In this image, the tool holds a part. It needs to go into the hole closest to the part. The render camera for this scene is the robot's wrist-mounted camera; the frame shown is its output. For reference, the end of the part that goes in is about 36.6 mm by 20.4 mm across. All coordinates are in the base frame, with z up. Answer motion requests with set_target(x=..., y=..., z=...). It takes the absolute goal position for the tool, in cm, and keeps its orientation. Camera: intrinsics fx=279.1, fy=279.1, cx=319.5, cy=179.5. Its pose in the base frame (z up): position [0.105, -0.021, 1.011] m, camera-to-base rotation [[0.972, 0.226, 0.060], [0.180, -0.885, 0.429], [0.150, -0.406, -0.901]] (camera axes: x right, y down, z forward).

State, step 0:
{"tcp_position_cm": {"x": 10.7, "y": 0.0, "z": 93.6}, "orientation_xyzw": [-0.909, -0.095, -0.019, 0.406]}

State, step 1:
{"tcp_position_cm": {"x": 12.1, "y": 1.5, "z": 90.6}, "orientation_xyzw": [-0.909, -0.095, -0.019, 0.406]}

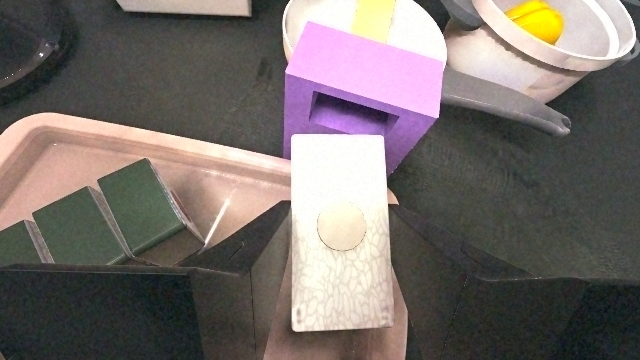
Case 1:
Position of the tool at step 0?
{"x": 10.7, "y": 0.0, "z": 93.6}
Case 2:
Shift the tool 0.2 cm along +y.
set_target(x=12.1, y=1.7, z=90.6)
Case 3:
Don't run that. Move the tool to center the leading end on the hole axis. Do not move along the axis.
set_target(x=12.5, y=1.5, z=90.6)
